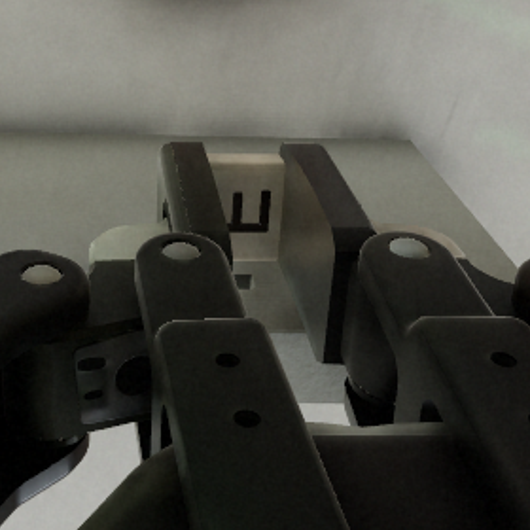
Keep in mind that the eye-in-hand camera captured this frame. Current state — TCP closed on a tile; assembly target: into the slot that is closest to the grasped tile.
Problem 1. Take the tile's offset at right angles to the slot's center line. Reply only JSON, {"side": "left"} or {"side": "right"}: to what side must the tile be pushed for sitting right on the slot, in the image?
{"side": "left"}
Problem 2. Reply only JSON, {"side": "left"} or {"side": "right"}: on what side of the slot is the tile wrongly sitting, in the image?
{"side": "right"}
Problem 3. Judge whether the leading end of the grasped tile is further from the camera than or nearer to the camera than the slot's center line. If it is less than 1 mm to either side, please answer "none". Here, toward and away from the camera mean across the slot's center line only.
Nearer
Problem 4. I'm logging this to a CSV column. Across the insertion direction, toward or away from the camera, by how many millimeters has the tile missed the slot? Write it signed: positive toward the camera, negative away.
3.9
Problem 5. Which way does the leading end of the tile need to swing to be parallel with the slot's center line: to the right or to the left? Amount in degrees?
Left, 1°
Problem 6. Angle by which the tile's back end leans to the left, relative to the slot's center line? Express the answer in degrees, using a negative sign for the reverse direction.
1
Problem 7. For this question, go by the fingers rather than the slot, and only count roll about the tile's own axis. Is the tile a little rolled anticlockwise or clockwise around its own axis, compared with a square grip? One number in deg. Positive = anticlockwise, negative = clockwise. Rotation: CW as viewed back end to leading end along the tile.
-1
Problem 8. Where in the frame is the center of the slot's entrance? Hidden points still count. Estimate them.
(201, 280)
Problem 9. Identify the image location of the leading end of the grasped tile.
(232, 256)
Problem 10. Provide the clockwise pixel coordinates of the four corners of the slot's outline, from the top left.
(148, 272), (251, 274), (256, 289), (149, 287)
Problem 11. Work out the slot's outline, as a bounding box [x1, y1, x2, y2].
[148, 272, 256, 289]
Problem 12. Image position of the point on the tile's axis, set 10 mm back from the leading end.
(235, 206)
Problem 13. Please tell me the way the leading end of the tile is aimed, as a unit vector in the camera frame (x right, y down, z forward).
[0.00, 0.95, 0.33]
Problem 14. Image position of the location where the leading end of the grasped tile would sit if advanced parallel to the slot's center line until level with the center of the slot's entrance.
(229, 294)
